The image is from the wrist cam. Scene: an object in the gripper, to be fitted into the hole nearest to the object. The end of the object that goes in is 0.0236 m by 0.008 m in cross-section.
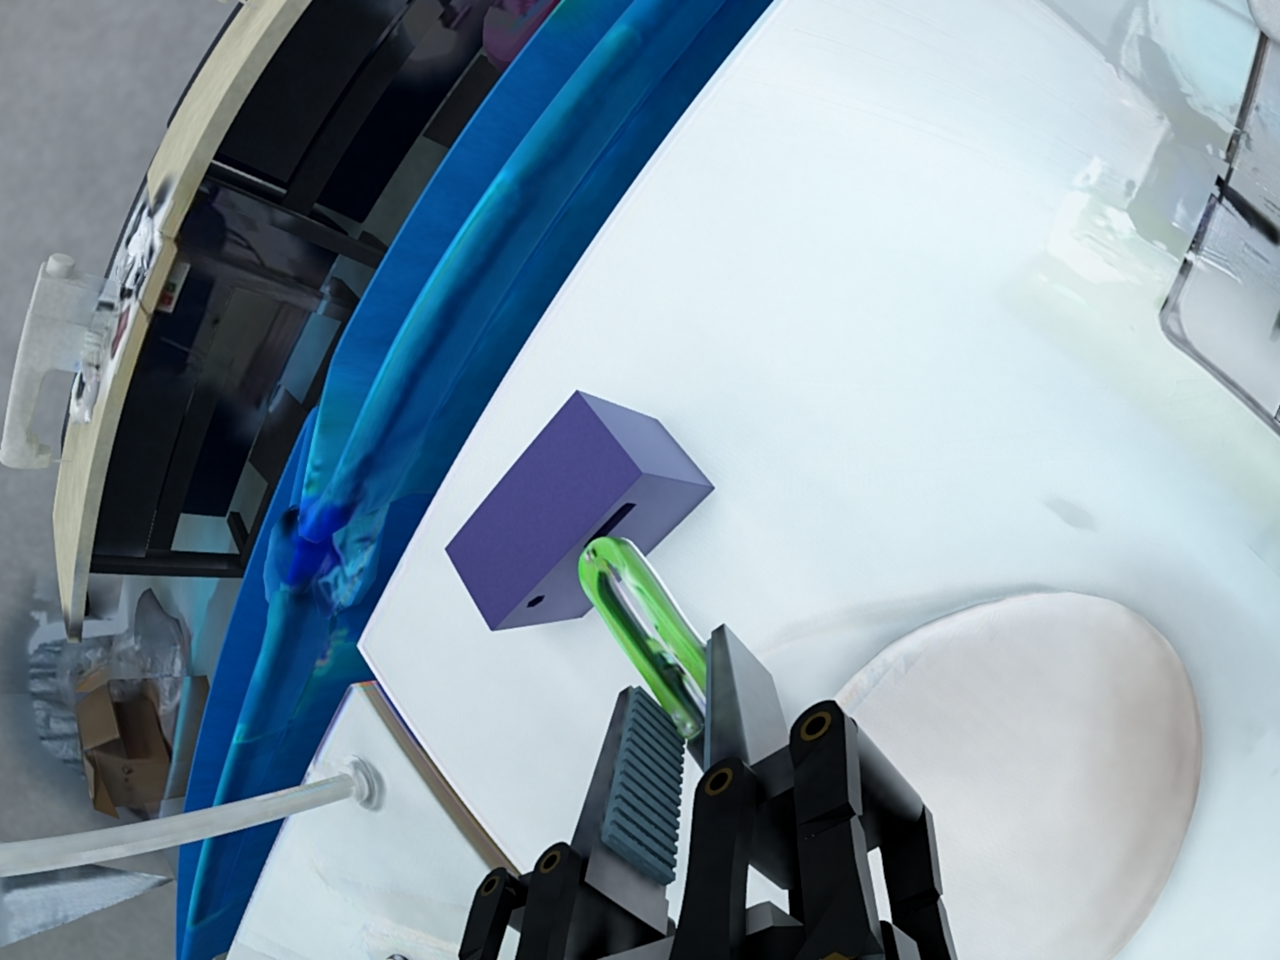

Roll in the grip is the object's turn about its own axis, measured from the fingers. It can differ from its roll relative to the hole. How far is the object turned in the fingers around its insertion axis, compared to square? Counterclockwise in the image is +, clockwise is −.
10°
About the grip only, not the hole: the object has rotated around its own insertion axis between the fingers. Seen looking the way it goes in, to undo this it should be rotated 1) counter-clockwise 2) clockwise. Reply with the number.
2
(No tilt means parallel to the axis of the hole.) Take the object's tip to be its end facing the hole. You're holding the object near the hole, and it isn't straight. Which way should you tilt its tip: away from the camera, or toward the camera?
toward
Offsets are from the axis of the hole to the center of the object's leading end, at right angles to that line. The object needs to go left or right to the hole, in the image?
Right
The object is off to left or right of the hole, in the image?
Left
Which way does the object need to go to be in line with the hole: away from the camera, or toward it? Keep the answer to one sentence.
It needs to go away from the camera.
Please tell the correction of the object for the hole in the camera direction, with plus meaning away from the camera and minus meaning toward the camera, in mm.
+9.9 mm
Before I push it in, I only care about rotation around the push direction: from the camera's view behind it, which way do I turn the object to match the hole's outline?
Clockwise
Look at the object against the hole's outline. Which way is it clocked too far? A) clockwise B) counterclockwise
B
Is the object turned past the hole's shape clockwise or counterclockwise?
counterclockwise
